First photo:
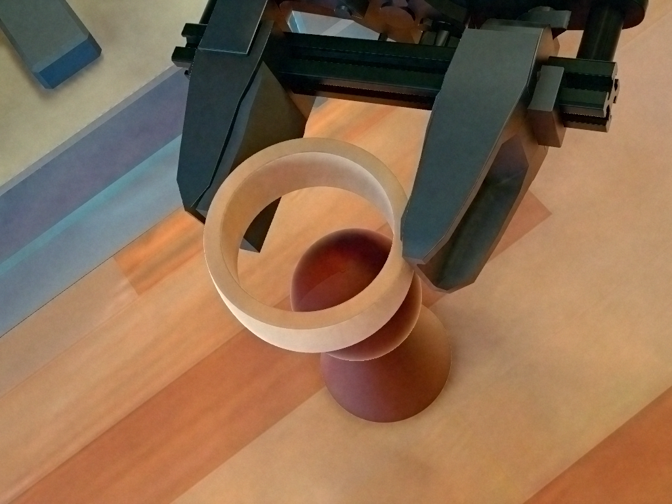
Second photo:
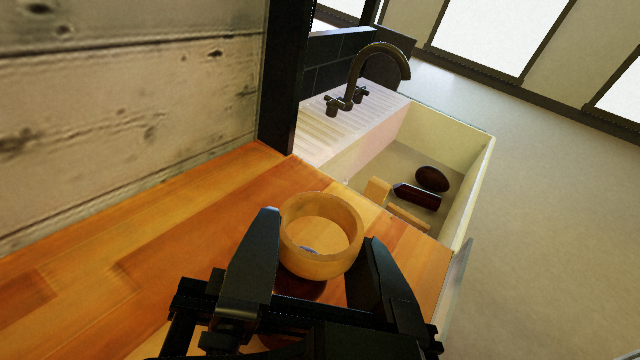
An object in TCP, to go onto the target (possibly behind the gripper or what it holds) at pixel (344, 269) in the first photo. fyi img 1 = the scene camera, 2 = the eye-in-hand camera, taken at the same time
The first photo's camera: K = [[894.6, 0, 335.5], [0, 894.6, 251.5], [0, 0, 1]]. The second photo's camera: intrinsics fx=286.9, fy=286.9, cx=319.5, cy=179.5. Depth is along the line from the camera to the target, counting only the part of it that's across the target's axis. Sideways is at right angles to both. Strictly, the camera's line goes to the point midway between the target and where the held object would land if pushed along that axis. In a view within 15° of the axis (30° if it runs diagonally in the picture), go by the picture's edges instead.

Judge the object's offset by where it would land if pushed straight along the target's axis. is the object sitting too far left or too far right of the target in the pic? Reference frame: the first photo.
too far left
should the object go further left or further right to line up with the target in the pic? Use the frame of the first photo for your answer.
further right
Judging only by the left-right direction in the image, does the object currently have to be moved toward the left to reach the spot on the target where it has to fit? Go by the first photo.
No
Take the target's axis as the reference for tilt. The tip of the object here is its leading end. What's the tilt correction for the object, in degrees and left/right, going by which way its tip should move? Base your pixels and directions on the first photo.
3.7° right
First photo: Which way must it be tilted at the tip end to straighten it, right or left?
right
